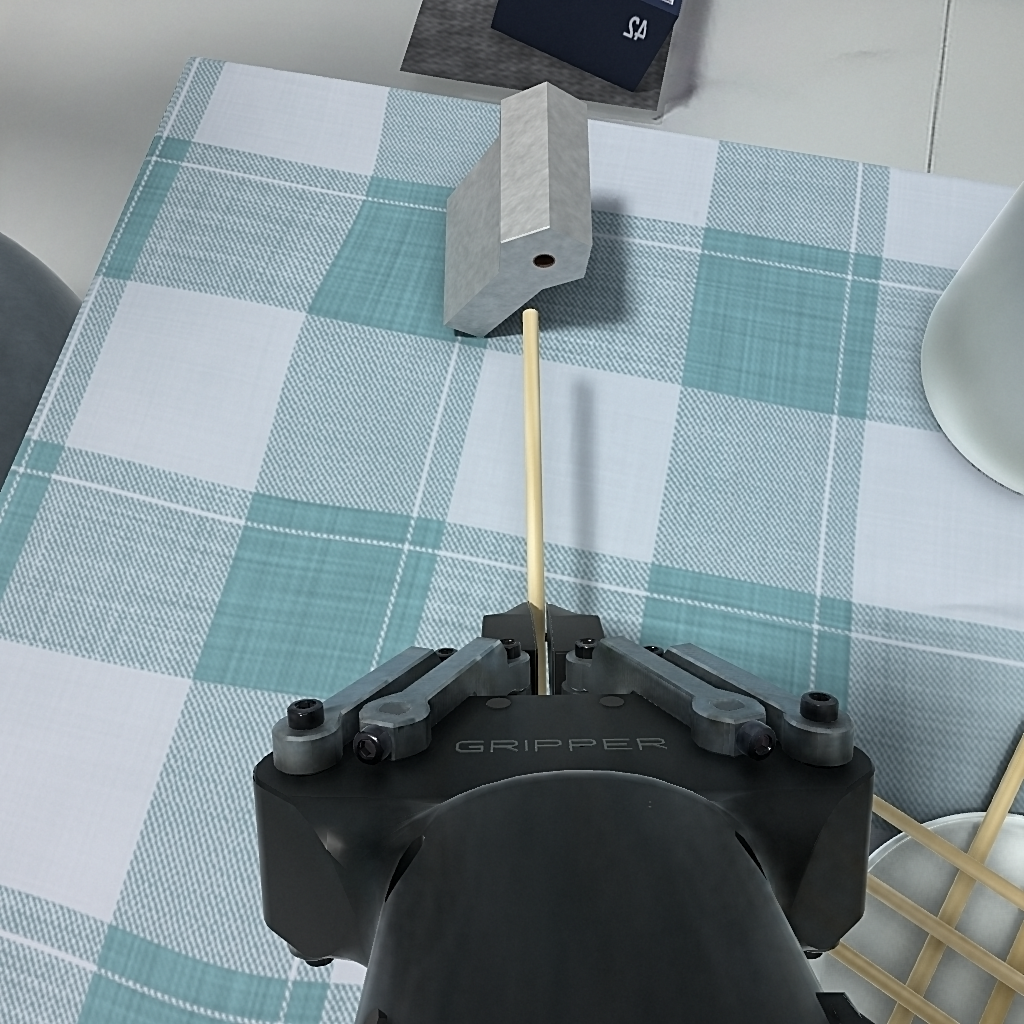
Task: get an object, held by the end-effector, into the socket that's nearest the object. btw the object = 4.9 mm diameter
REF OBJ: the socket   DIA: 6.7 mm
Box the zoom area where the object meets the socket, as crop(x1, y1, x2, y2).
crop(420, 220, 610, 410)
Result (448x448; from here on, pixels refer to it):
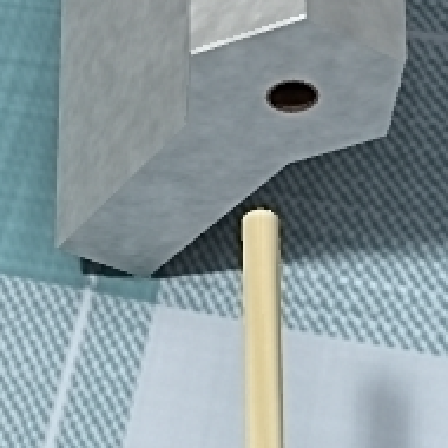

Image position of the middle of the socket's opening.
(292, 96)

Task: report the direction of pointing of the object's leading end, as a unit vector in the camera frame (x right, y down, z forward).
[-0.01, -0.97, 0.23]

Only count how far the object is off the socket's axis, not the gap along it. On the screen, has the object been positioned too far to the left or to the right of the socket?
It has been positioned too far to the left.

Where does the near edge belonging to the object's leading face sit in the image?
(260, 207)

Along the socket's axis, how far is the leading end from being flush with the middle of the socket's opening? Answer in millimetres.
25.1 mm

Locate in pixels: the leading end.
(260, 216)

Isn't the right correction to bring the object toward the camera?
No

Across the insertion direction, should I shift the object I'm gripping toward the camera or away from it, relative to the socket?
I should shift it away from the camera.

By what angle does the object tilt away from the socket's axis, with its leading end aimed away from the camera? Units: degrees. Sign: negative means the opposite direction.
-5

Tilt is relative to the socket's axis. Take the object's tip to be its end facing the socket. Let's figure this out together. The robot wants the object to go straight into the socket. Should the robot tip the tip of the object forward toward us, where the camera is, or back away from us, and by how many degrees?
Back away from us, 5 degrees.

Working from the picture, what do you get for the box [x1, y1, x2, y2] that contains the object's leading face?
[242, 207, 278, 224]

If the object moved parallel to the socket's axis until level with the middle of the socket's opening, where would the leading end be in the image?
(258, 61)
